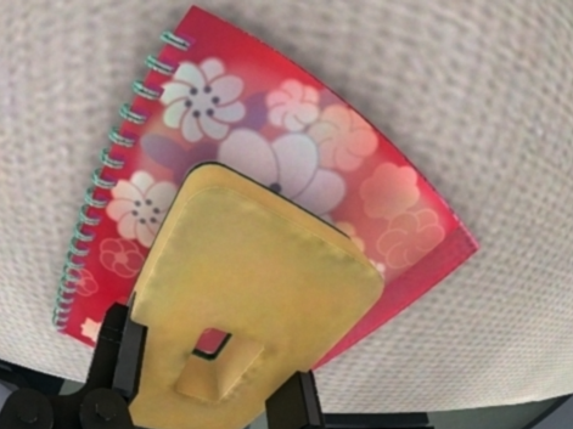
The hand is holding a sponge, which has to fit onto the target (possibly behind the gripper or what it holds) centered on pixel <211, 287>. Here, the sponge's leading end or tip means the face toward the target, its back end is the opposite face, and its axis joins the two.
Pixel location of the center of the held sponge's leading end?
(214, 313)
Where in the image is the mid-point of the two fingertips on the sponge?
(215, 340)
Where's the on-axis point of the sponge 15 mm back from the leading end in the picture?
(217, 339)
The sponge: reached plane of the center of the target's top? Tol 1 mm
No
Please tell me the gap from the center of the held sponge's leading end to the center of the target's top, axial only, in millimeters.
26.4 mm
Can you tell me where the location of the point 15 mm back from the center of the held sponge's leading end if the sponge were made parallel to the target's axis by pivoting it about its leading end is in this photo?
(209, 341)
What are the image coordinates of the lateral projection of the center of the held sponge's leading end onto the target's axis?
(203, 326)
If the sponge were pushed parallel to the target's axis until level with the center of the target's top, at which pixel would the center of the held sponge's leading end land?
(221, 273)
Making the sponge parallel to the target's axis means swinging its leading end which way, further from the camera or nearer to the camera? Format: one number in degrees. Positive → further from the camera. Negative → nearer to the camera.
-7
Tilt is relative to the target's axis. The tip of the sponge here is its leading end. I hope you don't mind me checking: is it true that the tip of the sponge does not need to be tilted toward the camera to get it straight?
No
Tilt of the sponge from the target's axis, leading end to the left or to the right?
Left
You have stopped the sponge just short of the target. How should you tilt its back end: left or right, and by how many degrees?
Left, 11°
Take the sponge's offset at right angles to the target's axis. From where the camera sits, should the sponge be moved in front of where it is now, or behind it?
behind
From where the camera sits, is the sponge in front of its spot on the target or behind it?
in front
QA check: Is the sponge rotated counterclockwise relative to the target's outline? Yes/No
Yes
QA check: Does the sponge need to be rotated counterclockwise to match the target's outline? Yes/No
No
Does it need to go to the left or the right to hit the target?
left
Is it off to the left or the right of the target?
right
